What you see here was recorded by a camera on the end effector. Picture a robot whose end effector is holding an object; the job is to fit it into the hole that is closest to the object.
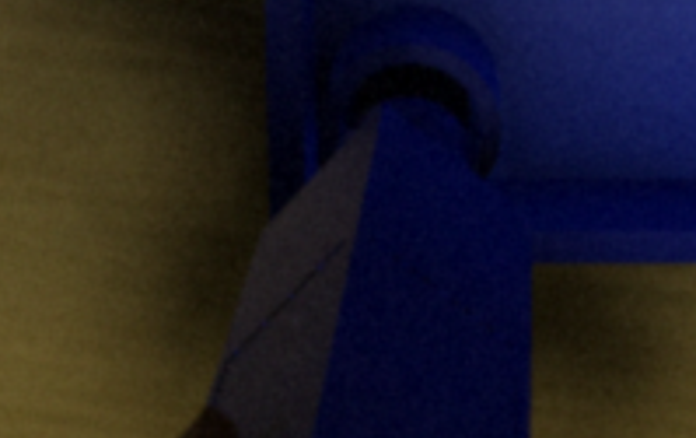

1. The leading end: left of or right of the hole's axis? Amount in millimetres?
Right, 0.1 mm
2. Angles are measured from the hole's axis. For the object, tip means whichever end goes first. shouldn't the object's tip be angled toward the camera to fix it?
no
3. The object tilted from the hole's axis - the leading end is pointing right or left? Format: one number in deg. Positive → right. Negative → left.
+2.3
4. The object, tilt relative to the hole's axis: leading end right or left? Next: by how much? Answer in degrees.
Right, 2.3°
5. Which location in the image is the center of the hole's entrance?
(410, 131)
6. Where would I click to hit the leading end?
(409, 150)
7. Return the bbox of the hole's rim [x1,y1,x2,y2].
[339, 63, 481, 198]
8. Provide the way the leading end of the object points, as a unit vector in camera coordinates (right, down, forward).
[0.01, -0.35, 0.94]
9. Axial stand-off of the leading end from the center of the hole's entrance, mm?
10.0 mm
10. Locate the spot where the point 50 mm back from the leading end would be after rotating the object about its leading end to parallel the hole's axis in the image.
(399, 278)
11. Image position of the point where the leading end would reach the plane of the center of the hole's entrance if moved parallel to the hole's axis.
(411, 130)
